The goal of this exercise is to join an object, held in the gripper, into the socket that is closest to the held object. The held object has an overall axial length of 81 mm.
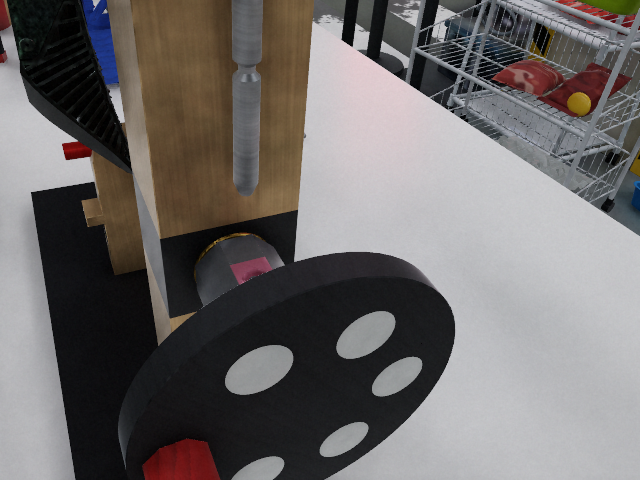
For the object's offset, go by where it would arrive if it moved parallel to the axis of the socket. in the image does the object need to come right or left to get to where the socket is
right
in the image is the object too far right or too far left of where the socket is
too far left
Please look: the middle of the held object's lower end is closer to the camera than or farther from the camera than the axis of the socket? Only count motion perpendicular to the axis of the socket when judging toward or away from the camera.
closer
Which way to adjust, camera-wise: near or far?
Far.
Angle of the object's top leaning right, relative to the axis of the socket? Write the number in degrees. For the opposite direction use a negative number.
0
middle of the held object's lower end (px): [245, 193]
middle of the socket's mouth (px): [257, 278]
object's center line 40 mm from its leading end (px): [247, 31]
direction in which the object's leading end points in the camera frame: [-0.09, 0.76, 0.64]
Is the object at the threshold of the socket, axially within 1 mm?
no
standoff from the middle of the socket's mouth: 31.1 mm
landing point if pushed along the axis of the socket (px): [245, 283]
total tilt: 1°
